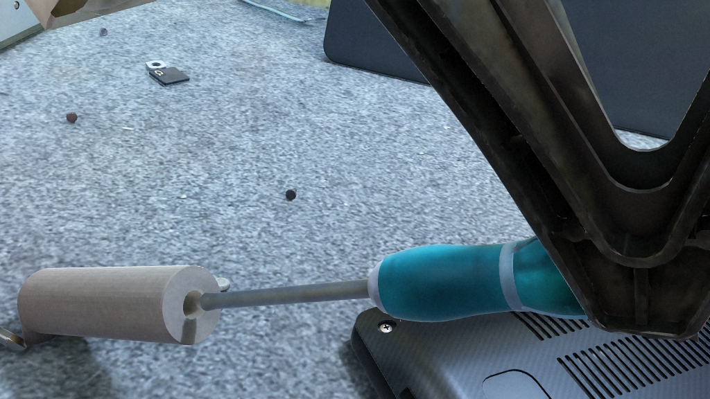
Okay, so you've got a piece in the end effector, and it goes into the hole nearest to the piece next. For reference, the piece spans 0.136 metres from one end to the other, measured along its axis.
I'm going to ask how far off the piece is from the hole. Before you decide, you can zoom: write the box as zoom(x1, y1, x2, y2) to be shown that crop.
zoom(140, 220, 300, 380)
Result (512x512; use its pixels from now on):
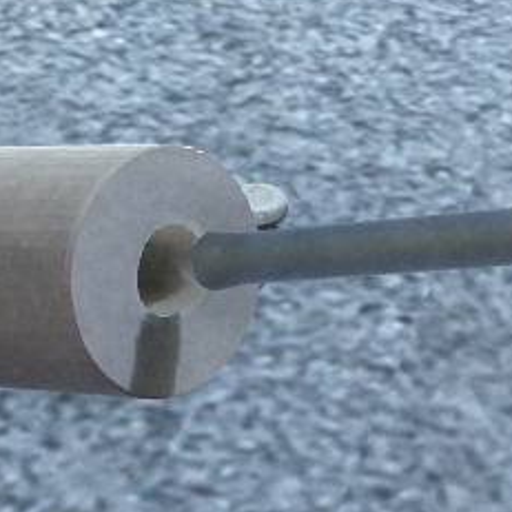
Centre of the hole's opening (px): (171, 270)
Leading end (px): (187, 263)
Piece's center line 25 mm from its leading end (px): (439, 237)
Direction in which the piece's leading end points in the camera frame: [-0.81, 0.16, 0.56]
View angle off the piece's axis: 41.0°
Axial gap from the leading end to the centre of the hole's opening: 2.1 mm
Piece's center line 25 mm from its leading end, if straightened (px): (447, 270)

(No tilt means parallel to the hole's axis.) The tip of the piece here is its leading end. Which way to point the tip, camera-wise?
Toward the camera.

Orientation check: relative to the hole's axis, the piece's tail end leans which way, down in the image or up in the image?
Up
